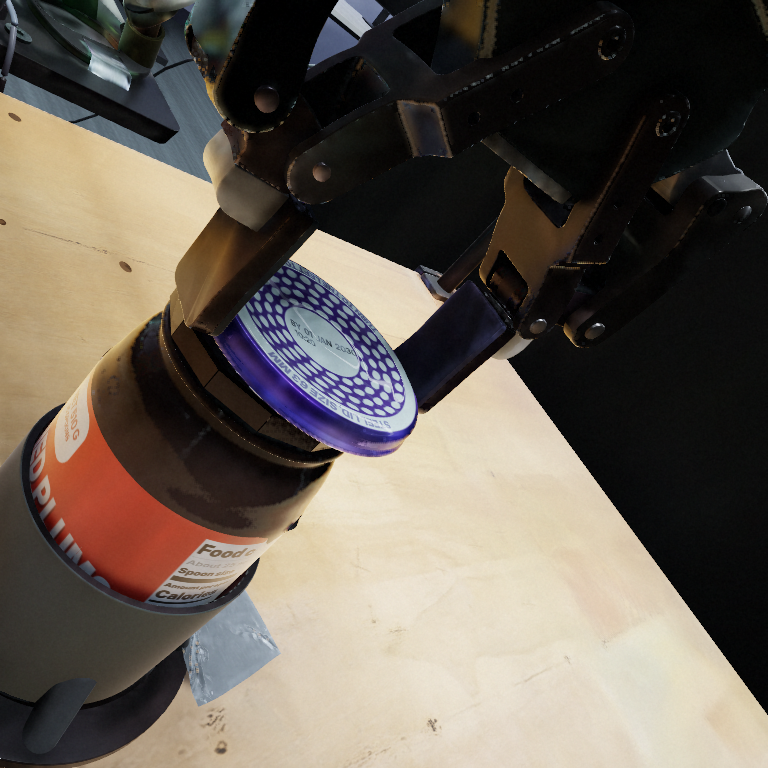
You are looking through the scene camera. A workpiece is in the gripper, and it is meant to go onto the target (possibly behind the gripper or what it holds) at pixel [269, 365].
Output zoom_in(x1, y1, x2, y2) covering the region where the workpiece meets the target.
zoom_in(50, 220, 410, 580)
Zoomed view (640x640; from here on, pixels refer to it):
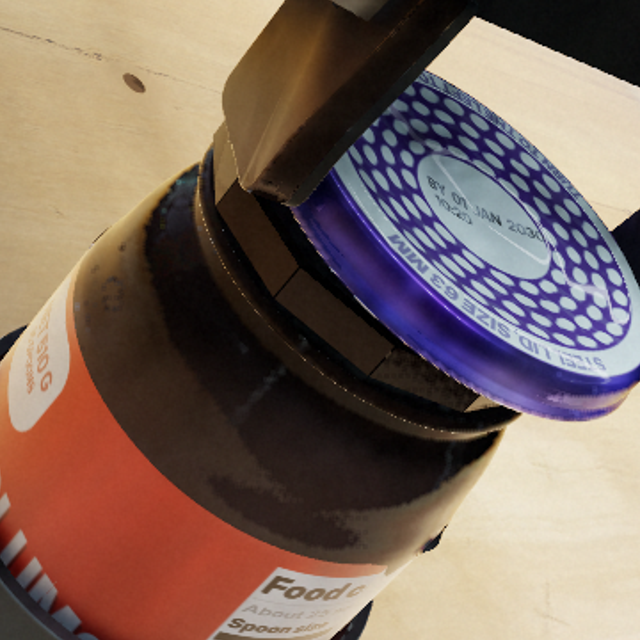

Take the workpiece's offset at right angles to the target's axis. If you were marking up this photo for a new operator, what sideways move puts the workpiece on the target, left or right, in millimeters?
Left, 6 mm

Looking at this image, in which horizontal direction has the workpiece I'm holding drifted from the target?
To the right.

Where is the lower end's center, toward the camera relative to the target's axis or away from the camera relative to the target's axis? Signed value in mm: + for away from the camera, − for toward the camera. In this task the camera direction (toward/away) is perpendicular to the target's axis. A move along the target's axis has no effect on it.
-1

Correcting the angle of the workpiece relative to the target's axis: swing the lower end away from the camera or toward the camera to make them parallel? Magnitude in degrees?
1° away
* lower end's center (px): (461, 240)
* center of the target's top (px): (389, 259)
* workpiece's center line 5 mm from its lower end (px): (482, 218)
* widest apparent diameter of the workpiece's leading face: 466 px
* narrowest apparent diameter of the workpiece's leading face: 199 px
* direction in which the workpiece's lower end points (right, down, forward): [-0.66, 0.64, 0.38]
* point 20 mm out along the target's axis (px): (470, 169)
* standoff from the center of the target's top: 11 mm
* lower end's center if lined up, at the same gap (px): (432, 211)
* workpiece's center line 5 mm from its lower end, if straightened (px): (482, 218)
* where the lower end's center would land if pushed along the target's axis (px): (417, 288)
